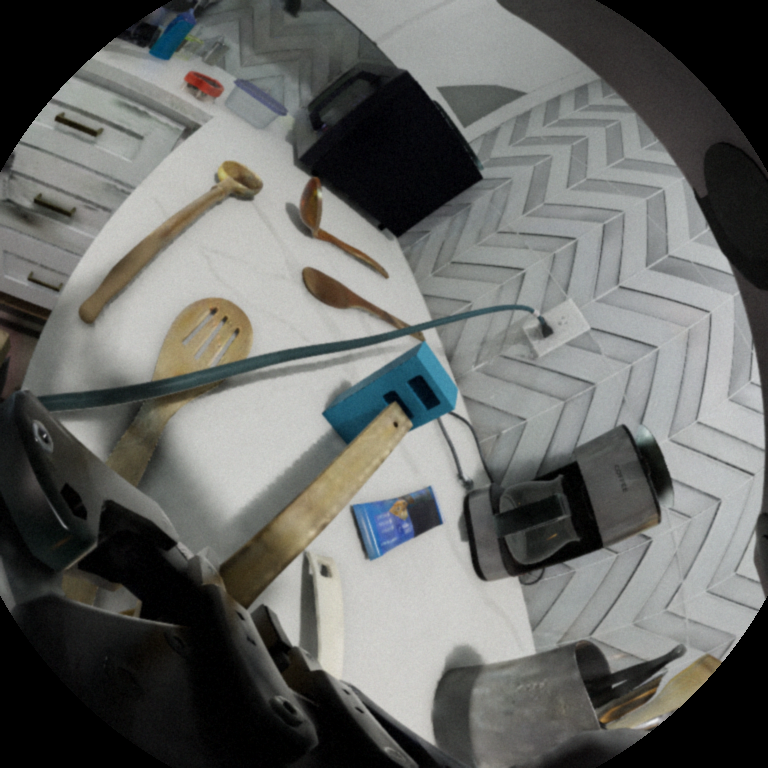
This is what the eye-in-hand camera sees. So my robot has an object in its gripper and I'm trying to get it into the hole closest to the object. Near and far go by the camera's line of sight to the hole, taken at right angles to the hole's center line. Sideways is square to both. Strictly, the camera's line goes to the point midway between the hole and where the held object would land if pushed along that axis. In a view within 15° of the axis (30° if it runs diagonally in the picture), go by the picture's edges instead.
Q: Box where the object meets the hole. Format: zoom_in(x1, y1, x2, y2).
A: zoom_in(340, 330, 490, 480)
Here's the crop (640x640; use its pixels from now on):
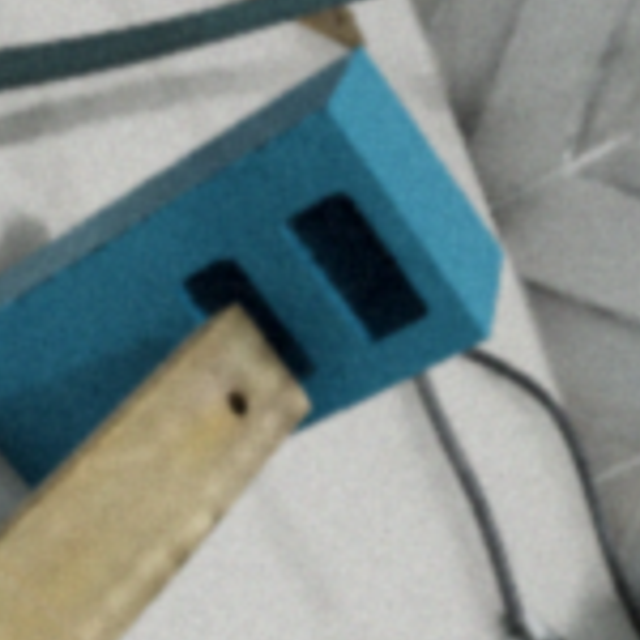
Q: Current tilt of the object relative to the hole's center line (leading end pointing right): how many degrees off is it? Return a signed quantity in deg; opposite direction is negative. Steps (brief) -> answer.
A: Leading end at (259, 362)
50 mm back along its center line: (125, 504)
If it were straight, that would be at (181, 527)
The difference has a component of 61.1 px left
At about 6.48 px/mm, that's 61.1 / 6.48 = 9.4 mm
Its back end leans asin(9.4 / 50) = 11° that way, so its leading end points right
=> 11
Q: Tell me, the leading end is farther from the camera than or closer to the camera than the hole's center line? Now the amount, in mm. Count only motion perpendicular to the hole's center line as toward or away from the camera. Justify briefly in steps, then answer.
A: Leading end at (259, 362), hole at (244, 329)
Gap along the axis ≈ 6.3 mm
Pushed straight in, it lands at (267, 345)
Its miss has a component of 3.8 px farther from the camera
Scale that way ≈ 4.42 px/mm
Offset = 3.8 / 4.42 = 0.9 mm
=> Farther, 0.9 mm
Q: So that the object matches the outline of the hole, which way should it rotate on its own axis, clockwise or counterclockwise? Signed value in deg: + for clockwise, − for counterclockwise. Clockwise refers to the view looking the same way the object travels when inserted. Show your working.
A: Across its leading end, its midline runs from (221, 310) to (297, 413)
Matched to the hole, that would run from (225, 308) to (293, 415)
So it's rolled about 5° counterclockwise
=> 5
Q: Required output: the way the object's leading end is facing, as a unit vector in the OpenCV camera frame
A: [0.46, -0.36, 0.81]
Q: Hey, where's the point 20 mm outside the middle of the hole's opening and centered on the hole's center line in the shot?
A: (216, 385)
